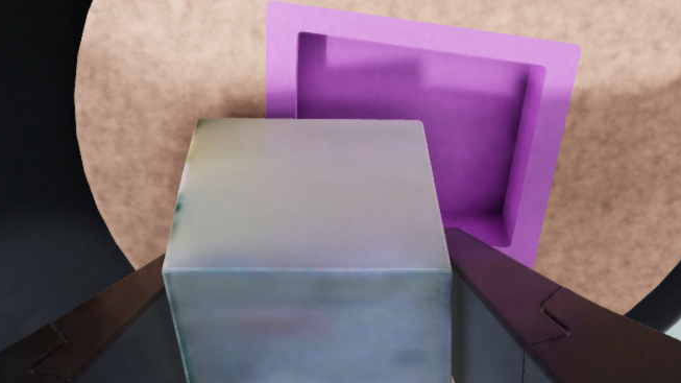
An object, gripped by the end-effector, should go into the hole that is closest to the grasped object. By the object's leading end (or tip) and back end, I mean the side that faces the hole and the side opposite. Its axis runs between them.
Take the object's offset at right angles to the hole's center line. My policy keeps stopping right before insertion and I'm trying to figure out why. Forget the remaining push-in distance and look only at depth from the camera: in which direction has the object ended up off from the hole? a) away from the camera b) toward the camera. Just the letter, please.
a

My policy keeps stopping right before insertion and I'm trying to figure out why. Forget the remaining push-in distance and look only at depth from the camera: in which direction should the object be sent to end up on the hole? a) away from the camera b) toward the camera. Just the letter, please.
b

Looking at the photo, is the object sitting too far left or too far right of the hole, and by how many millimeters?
Too far left, 17 mm

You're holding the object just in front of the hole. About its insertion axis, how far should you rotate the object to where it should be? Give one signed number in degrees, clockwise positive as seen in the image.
+7°

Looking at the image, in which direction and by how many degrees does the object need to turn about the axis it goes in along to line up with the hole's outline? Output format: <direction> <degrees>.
clockwise 7
